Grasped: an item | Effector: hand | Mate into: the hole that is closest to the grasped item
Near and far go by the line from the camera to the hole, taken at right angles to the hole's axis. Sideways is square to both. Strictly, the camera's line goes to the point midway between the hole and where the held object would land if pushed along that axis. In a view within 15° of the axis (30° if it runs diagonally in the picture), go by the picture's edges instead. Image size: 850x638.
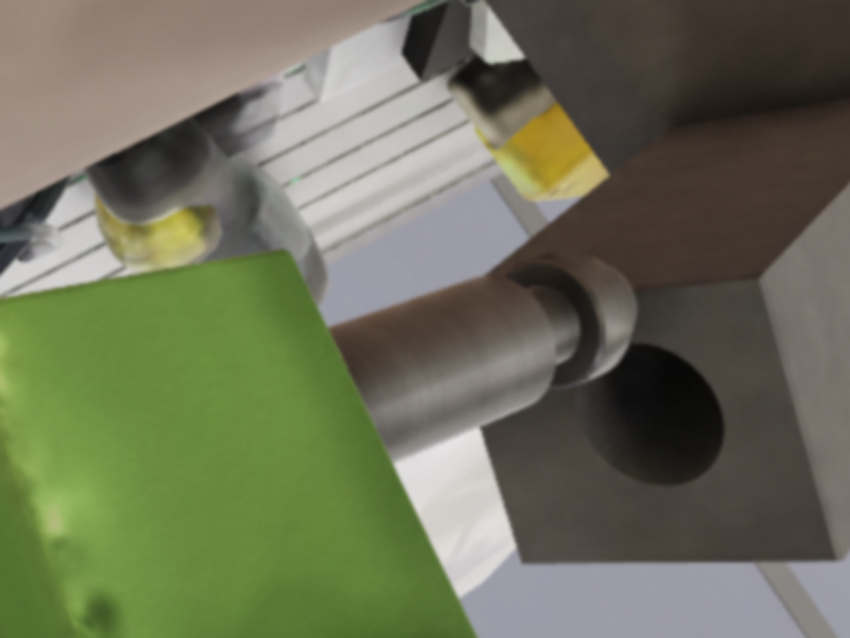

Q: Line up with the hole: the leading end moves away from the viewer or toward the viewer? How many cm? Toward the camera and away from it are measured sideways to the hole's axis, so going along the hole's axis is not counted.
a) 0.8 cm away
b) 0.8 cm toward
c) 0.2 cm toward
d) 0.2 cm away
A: a

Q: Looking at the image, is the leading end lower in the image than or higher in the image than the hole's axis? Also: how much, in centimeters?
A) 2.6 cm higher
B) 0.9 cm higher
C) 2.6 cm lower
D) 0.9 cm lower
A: B

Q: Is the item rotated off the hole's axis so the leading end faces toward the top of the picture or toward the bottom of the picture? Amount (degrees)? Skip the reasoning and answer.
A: 12° down

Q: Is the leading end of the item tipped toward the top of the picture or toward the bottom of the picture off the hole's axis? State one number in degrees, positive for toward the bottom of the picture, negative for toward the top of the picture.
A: +12
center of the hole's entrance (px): [648, 415]
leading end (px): [603, 302]
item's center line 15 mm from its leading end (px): [488, 346]
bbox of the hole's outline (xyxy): [576, 343, 723, 485]
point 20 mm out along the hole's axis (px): [541, 529]
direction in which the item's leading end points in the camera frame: [0.70, -0.17, 0.70]
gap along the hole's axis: 0.5 cm
